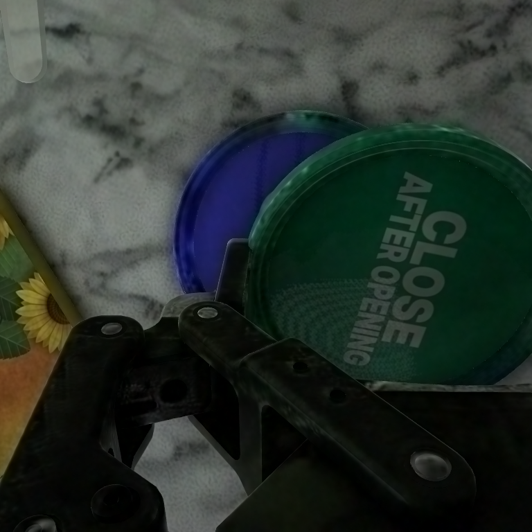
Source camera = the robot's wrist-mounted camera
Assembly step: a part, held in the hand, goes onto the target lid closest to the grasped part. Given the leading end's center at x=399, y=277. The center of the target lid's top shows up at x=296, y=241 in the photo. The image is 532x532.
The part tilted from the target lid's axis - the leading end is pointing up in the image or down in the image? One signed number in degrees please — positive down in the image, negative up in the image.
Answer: -28
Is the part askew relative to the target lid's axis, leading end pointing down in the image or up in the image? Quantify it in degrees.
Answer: Up, 28°
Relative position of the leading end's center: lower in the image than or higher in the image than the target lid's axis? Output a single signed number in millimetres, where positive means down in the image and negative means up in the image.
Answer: 10.9
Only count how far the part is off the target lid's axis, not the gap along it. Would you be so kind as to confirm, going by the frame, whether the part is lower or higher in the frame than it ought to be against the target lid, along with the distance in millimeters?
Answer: Lower, 10.9 mm
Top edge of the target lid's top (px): x=296, y=109
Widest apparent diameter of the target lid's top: 261 px
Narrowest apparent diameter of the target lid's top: 257 px
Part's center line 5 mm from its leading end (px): x=402, y=286
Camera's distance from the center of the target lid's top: 19.5 cm
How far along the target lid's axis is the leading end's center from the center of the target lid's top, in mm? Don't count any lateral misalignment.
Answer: Can't tell exactly when looking along the axis: about 11 to 32 mm. A side view would settle it.
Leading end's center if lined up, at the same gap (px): x=283, y=238
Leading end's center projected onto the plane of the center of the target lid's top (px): x=397, y=275
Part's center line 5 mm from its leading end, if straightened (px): x=400, y=278
